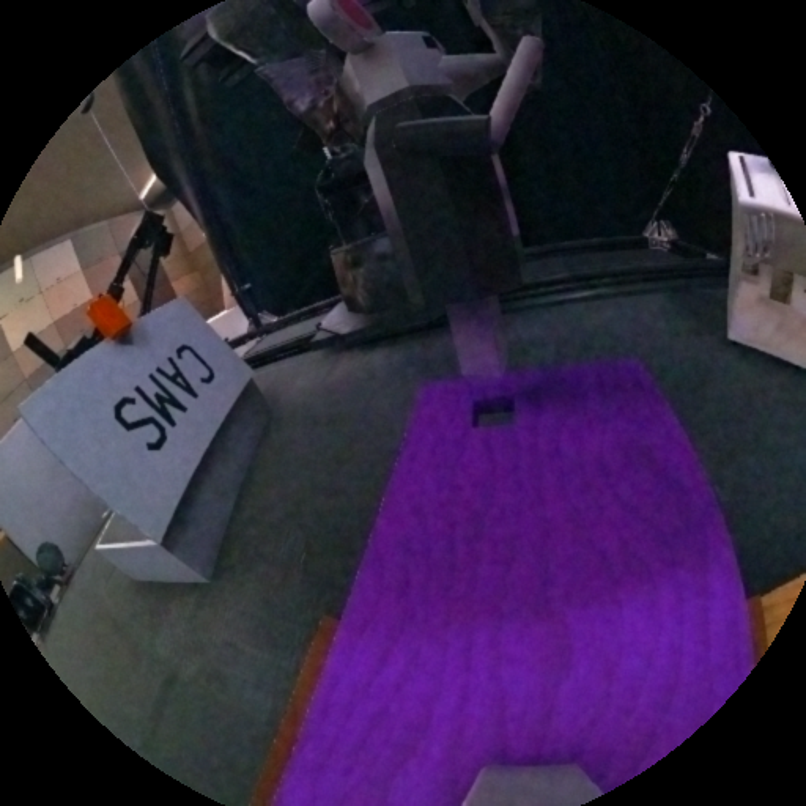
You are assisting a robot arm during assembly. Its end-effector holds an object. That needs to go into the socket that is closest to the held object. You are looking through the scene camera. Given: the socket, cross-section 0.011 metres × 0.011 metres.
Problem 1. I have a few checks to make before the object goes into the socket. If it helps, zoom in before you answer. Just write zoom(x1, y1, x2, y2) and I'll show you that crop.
zoom(390, 210, 630, 450)
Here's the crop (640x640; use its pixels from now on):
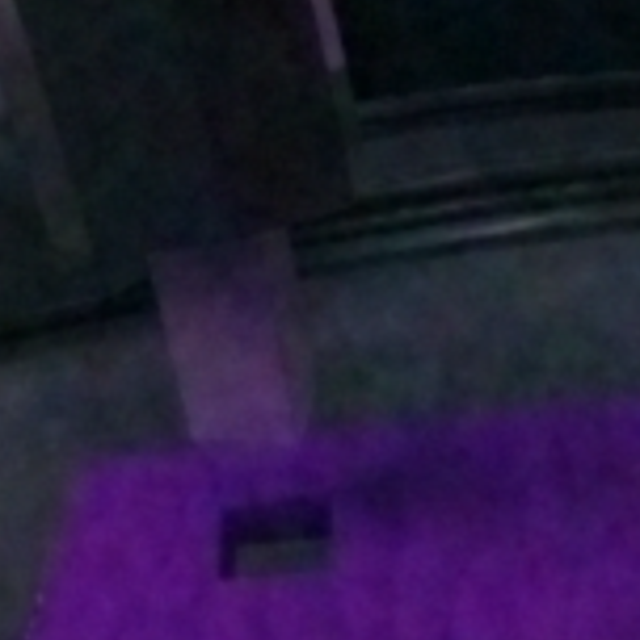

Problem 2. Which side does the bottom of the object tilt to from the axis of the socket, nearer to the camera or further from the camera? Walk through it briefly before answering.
If it were straight, the object would be seen about 57° from end-on
It's seen about 61° from end-on
Its upper end leans 61 - 57 = 4° further from the camera, so its bottom points nearer to the camera
So: nearer

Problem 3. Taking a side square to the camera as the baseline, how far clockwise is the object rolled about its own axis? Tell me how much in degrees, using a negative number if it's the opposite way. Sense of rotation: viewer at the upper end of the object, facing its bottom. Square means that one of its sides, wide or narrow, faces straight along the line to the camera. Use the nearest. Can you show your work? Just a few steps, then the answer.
Across its bottom, its midline runs from (223, 450) to (303, 449)
Square to the camera, that would run from (221, 456) to (303, 442)
So it's rolled about 19° clockwise
So: 19

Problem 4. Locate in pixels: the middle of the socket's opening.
(279, 532)

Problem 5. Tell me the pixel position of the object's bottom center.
(262, 449)

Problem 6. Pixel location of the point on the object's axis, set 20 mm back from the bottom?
(221, 251)

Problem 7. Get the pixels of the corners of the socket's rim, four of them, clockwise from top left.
(226, 504), (333, 492), (338, 565), (218, 576)

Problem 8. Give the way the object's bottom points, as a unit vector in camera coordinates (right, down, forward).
[0.29, 0.82, 0.49]

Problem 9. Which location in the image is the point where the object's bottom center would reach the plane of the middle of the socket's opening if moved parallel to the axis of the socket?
(276, 523)

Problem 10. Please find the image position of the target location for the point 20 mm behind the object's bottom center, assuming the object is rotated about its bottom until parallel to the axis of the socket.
(220, 255)

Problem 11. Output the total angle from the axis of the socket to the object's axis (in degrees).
4
